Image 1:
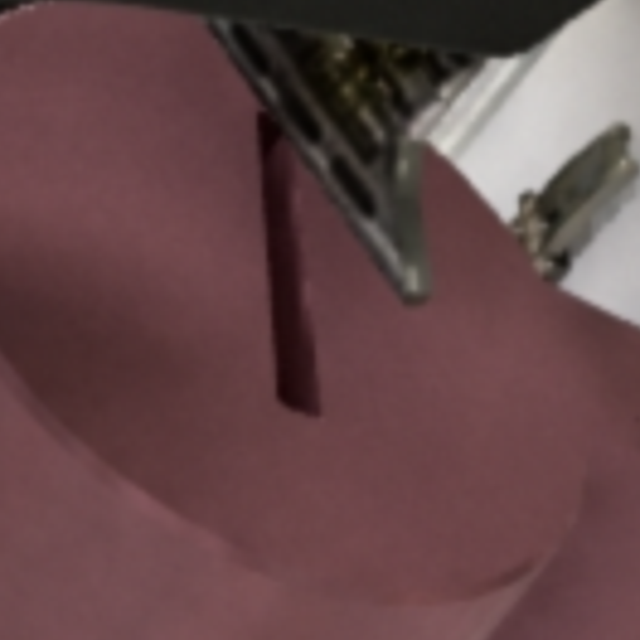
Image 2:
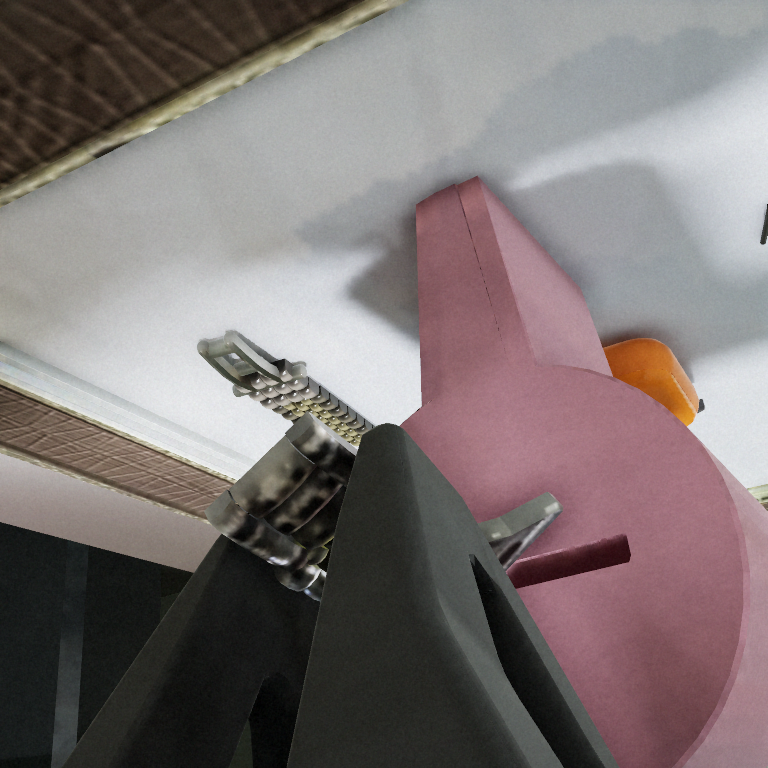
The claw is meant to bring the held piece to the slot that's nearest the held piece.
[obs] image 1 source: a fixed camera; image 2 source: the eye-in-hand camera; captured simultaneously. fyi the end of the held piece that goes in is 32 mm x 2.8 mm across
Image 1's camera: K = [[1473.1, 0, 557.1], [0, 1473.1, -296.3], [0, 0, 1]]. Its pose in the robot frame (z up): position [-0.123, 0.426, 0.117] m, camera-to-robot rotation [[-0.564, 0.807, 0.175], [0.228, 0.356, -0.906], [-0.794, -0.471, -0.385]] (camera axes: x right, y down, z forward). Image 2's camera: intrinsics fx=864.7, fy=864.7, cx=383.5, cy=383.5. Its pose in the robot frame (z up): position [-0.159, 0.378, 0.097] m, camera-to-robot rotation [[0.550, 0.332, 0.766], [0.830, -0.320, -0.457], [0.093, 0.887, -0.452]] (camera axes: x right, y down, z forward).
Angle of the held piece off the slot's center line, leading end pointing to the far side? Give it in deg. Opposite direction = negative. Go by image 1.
-7
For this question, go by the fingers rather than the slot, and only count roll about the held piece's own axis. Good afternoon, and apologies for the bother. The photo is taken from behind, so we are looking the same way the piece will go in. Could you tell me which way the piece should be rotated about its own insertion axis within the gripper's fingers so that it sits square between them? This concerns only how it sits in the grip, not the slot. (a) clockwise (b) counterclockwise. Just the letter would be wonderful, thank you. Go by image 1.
a
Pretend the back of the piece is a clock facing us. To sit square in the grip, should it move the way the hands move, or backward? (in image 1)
It should move the way the hands move, 19°.
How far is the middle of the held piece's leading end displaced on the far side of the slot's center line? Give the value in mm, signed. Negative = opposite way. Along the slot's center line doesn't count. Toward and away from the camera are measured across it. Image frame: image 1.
0.5
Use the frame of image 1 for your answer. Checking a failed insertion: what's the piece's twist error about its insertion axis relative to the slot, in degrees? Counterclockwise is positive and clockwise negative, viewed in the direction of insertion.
32°
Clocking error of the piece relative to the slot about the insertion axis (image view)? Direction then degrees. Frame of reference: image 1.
CCW 32 deg
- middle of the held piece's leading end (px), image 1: (295,143)
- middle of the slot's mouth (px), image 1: (285,244)
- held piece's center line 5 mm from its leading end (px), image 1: (336,94)
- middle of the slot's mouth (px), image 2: (506,577)
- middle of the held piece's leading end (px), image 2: (469,598)
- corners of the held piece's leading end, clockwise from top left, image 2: (552,495), (566,509), (388,697), (378,679)
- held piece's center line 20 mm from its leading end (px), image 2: (363,549)
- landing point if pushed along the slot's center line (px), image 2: (495,605)
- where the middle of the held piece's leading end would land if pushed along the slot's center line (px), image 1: (247,211)
